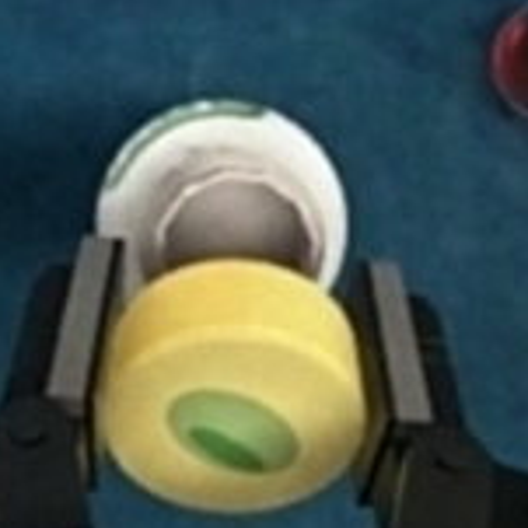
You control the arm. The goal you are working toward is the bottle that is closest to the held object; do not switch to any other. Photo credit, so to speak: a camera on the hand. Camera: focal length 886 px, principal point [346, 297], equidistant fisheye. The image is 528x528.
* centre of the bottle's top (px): [236, 255]
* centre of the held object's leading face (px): [233, 355]
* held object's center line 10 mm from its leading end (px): [233, 397]
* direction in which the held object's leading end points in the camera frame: [-0.10, -0.61, 0.78]
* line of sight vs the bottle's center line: 9°
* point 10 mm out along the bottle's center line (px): [241, 262]

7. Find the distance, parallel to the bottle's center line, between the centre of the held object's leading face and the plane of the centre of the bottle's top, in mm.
Unclear when looking along the axis: roughly 21 to 40 mm. A look from the side would help.
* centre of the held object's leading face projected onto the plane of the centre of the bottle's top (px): [219, 310]

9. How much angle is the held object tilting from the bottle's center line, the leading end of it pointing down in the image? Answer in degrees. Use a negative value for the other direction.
-27

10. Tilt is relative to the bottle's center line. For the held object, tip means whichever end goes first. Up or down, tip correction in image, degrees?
Down 27°

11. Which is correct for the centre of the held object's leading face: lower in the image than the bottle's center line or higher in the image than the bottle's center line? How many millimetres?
11.4 mm lower

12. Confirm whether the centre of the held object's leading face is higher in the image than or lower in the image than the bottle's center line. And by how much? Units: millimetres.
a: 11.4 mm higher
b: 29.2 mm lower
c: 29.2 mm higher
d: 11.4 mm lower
d

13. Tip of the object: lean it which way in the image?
Left

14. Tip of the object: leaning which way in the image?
Right
